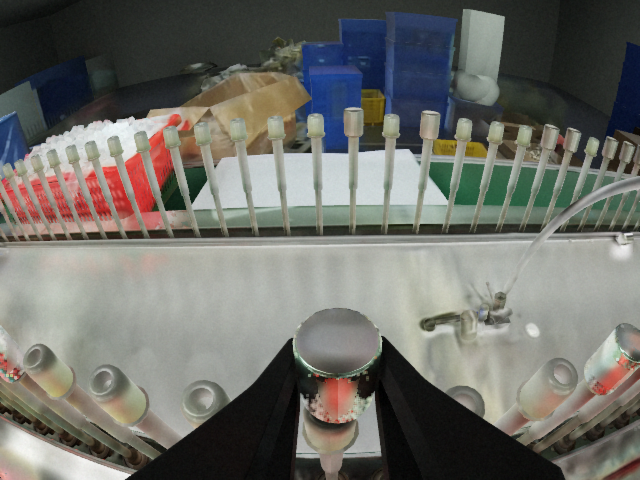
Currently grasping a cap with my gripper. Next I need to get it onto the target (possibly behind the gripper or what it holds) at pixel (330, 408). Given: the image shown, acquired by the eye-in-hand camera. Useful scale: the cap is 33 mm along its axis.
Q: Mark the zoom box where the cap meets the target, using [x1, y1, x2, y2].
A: [270, 310, 440, 480]
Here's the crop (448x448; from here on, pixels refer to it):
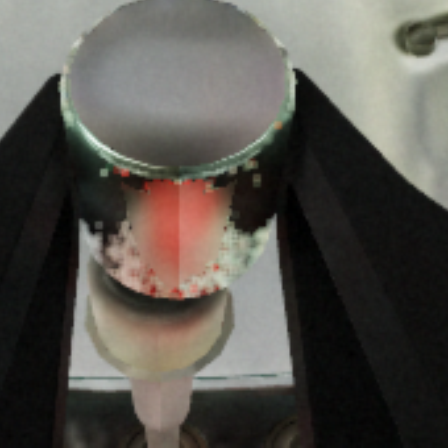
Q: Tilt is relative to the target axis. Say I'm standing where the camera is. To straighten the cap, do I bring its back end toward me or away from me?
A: Toward
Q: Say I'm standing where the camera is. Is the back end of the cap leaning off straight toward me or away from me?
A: Away
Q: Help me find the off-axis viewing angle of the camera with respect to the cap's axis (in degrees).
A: 28°
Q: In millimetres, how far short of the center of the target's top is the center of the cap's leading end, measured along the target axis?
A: 5 mm
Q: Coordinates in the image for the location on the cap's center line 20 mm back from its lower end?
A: (177, 136)
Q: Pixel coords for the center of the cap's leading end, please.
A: (177, 214)
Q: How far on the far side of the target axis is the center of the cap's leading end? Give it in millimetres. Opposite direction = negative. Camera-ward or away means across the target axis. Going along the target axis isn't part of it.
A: +5
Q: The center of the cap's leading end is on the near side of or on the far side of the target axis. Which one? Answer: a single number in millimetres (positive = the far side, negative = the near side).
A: +5
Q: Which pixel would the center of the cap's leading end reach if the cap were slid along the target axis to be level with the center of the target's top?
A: (176, 228)
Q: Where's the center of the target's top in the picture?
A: (158, 258)
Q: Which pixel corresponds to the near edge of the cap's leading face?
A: (176, 299)
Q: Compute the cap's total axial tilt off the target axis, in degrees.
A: 4°
